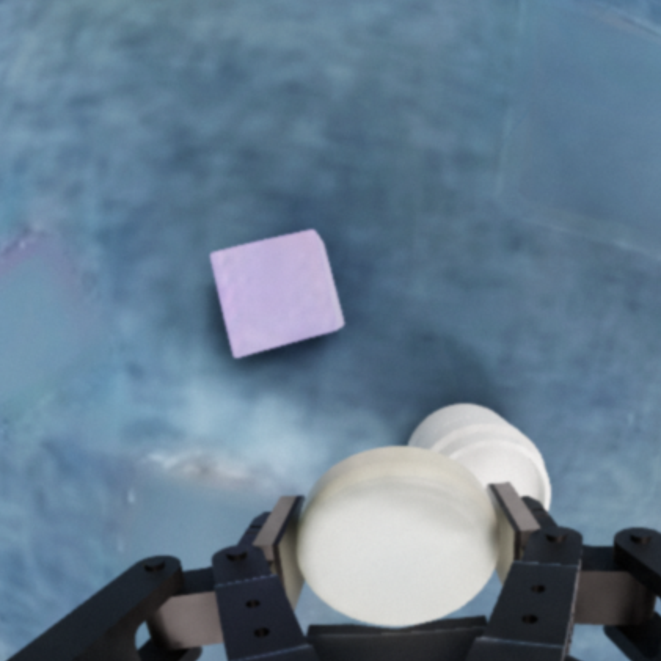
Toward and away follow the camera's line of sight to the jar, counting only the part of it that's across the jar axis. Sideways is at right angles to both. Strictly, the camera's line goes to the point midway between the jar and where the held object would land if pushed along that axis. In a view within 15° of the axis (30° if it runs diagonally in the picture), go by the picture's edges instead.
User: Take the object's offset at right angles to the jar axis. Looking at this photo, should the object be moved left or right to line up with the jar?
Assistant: It should be moved right.

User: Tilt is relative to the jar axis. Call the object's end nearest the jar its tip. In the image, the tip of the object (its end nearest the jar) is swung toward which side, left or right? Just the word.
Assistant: right

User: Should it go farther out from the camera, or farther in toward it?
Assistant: Farther out from the camera, 14.2 mm.

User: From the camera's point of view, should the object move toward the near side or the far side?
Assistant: Toward the far side.

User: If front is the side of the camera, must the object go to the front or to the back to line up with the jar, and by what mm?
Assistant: To the back, 14.2 mm.

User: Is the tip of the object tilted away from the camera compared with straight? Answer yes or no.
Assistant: no

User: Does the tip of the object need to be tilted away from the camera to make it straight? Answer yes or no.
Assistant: yes
